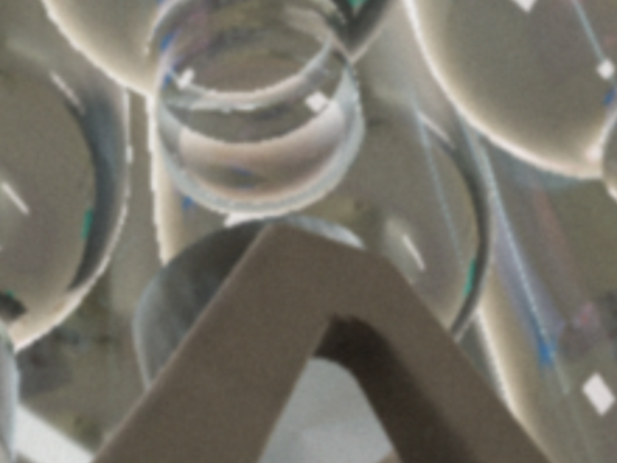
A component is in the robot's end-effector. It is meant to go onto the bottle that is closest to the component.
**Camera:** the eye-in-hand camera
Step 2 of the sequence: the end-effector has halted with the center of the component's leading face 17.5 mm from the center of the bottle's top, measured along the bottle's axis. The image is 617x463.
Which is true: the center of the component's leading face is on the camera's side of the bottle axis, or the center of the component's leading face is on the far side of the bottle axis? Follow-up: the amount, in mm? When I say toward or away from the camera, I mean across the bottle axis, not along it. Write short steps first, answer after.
Leading end at (255, 306), bottle at (263, 139)
Gap along the axis ≈ 17.5 mm
Pushed straight on, it lands at (240, 204)
Its miss has a component of 59.4 px away from the camera
Scale that way ≈ 6.35 px/mm
Offset = 59.4 / 6.35 = 9.4 mm
Answer: Far side, 9.4 mm

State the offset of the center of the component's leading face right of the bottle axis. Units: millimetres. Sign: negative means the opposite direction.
-4.0

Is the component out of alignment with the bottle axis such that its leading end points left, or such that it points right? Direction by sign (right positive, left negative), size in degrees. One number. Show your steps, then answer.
Leading end at (255, 306)
10 mm back along its center line: (280, 375)
If it were straight, that would be at (266, 373)
The difference has a component of 13.4 px right
At about 9.42 px/mm, that's 13.4 / 9.42 = 1.4 mm
Its back end leans asin(1.4 / 10) = 8° that way, so its leading end points left
Answer: -8

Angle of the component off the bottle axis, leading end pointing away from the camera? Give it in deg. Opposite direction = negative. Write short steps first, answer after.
If it were straight, the component would be seen about 46° from end-on
It's seen about 51° from end-on
Its back end leans 51 - 46 = 5° away from the camera, so its leading end points towards the camera
Answer: -5

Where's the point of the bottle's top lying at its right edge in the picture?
(365, 122)

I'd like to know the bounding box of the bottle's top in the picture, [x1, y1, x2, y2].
[160, 54, 365, 217]

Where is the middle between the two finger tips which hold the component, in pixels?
(266, 353)

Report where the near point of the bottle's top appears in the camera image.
(250, 55)

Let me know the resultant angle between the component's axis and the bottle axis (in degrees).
10 degrees
